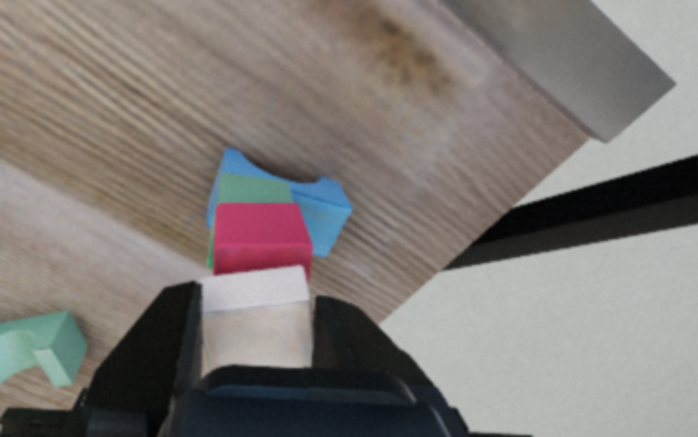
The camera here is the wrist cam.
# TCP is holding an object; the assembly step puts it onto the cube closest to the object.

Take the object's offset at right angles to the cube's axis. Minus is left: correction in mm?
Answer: 1.7 mm

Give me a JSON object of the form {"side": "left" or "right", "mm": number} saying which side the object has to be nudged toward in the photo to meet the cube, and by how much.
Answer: {"side": "right", "mm": 1.7}

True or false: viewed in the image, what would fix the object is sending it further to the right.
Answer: True

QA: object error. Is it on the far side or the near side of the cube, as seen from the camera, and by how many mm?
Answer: Far side, 4.5 mm

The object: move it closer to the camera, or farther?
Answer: Closer

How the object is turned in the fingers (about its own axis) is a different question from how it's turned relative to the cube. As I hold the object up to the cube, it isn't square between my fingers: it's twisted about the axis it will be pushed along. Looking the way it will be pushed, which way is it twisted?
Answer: Counterclockwise

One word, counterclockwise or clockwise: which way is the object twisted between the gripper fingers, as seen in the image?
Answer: counterclockwise

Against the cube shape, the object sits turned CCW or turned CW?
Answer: CCW

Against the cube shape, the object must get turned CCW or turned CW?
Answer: CW

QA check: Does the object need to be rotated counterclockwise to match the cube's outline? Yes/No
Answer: No
